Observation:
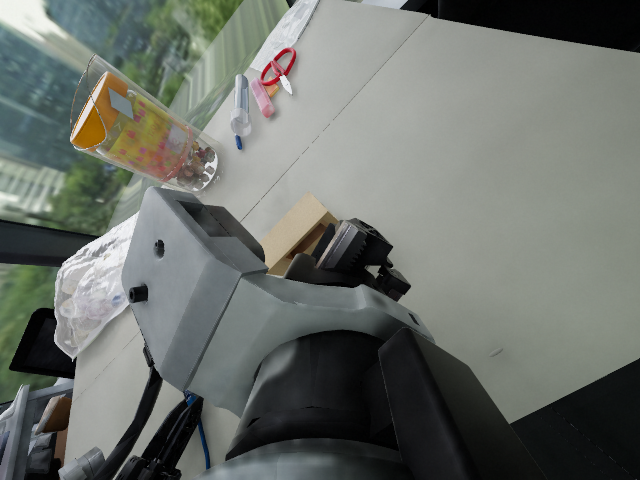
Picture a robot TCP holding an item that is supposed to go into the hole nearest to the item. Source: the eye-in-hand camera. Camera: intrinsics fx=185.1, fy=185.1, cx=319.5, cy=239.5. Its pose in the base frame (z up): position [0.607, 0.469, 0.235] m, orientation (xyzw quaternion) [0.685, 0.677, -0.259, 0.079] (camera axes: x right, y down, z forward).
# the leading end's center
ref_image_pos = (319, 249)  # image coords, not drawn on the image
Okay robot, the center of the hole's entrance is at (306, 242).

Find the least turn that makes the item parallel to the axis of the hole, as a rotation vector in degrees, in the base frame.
[4, -4, -11]
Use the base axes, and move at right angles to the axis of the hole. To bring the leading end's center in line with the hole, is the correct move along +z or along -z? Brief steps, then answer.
Move right ≈ -5.8 mm, along [-0.64, 0.72, -0.27]
Move farther from the camera ≈ 32.1 mm, along [0.18, -0.20, -0.96]
z: -5.8 × -0.27 + 32.1 × -0.96 = -29.2 mm
Answer: -z
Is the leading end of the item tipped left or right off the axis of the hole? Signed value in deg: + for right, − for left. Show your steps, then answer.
Leading end at (319, 249)
10 mm back along its center line: (327, 255)
If it were straight, that would be at (325, 257)
The difference has a component of 2.3 px right
At about 1.12 px/mm, that's 2.3 / 1.12 = 2.1 mm
Its rear end leans asin(2.1 / 10) = 12° that way, so its leading end points left
Answer: -12
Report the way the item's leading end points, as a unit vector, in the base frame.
[-0.61, -0.79, 0.10]
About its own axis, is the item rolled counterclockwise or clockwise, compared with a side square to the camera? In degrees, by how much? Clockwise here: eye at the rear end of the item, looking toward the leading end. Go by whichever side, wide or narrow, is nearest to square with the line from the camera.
Counterclockwise, 21°
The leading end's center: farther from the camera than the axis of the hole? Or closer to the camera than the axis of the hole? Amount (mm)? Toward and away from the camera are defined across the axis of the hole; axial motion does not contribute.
Hard to tell from this view: somewhere between 34.0 mm closer and 24.0 mm closer. A closer look or another angle would help.
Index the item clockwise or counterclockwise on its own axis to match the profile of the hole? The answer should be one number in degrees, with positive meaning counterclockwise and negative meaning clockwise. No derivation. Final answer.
-13
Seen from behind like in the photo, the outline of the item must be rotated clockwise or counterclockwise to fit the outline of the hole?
clockwise
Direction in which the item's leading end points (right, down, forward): [-0.71, -0.56, 0.42]
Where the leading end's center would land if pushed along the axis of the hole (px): (301, 226)
